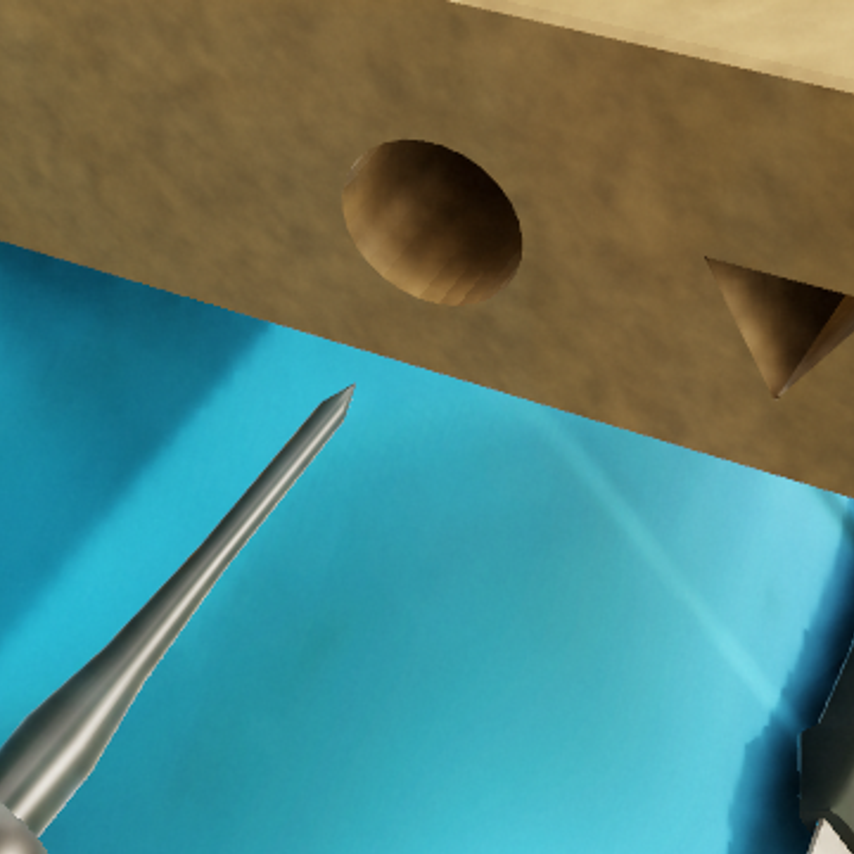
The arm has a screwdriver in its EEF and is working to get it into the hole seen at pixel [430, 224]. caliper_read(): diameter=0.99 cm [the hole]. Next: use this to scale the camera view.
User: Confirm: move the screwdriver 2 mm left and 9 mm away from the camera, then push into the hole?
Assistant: No. Swing the screwdriver's back end 10 deg toward the camera, pivoting on its leading end. Then make that move, and guide it straight in.
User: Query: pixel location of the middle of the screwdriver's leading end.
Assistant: x=355, y=383
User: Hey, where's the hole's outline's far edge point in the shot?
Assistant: x=386, y=279
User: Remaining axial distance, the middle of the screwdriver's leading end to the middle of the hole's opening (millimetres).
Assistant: 20 mm
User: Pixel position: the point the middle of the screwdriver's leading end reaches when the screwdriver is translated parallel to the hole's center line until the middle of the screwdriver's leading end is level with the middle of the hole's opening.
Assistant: x=552, y=136
